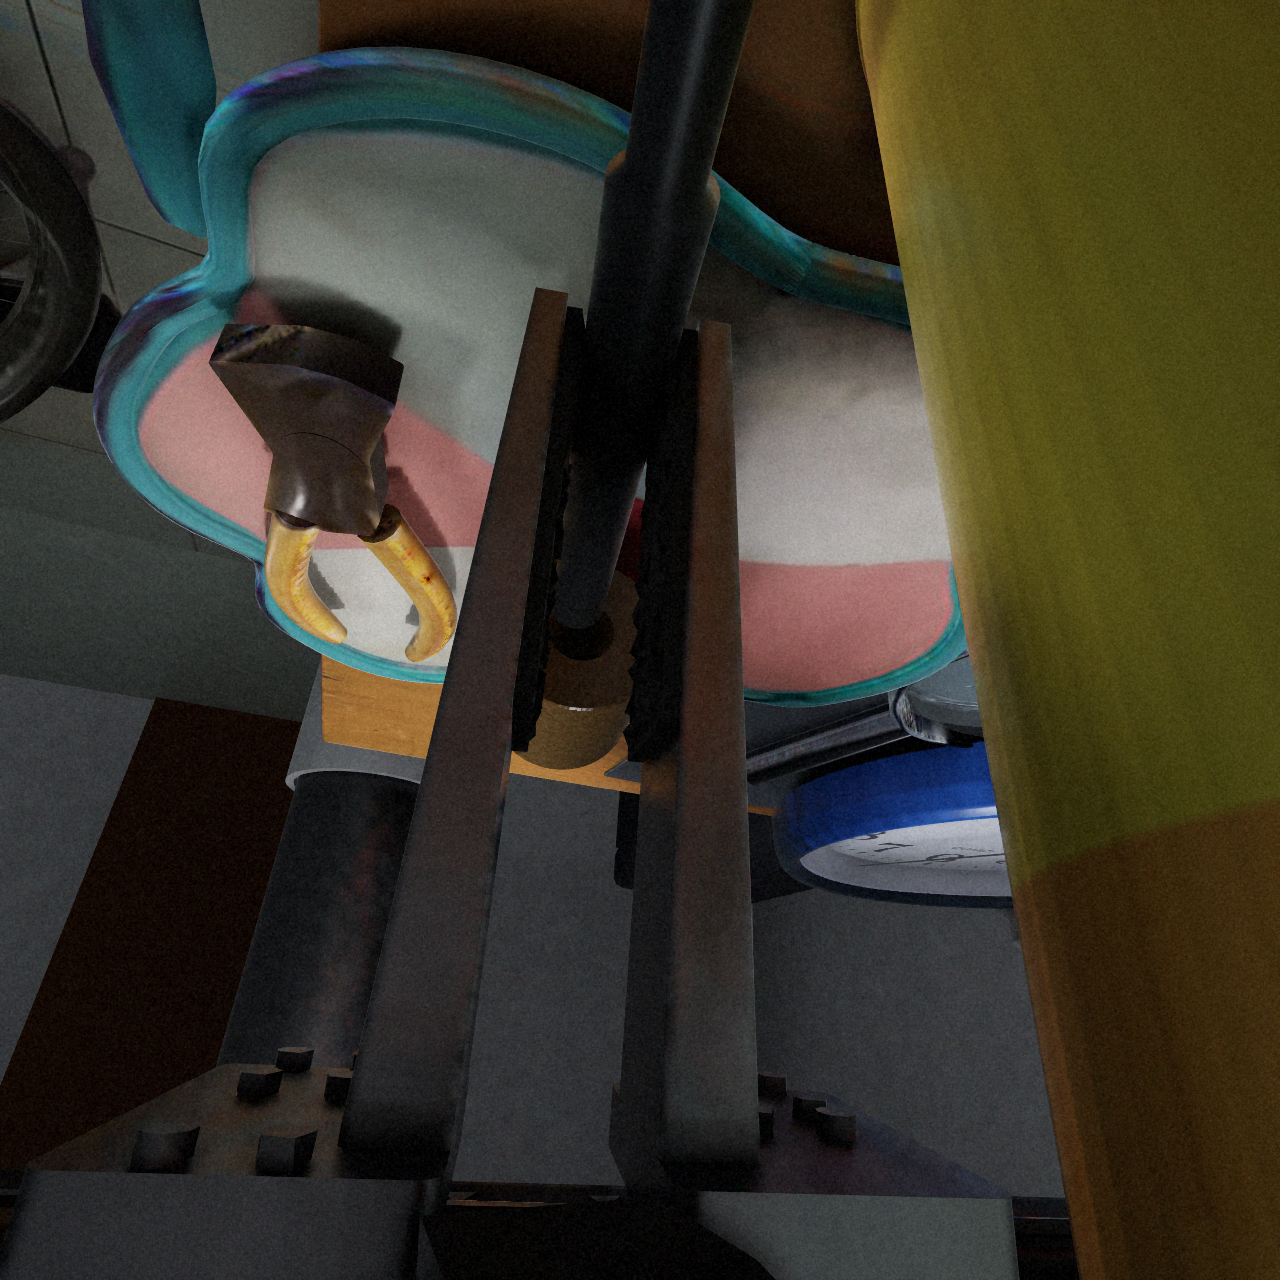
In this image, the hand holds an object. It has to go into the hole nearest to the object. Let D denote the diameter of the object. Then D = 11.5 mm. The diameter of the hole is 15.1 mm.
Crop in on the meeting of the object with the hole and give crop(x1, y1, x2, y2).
crop(470, 420, 740, 690)
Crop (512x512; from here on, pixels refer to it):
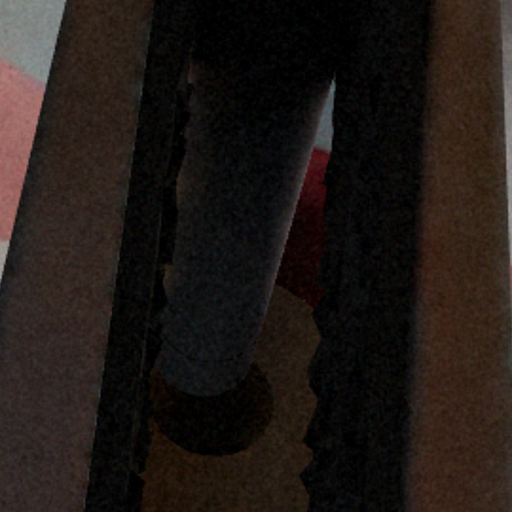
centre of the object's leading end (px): (202, 352)
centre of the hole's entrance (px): (211, 399)
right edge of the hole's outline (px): (272, 415)
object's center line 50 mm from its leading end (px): (255, 98)
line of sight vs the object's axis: 25.3°
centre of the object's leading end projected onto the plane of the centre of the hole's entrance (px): (194, 383)
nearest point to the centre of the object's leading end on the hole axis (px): (220, 368)
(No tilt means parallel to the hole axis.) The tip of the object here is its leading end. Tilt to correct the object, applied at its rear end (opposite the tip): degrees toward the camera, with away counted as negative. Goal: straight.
-5.3°
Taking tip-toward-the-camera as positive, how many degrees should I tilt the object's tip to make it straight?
5.3 degrees
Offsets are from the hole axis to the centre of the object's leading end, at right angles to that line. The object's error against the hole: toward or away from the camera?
Away
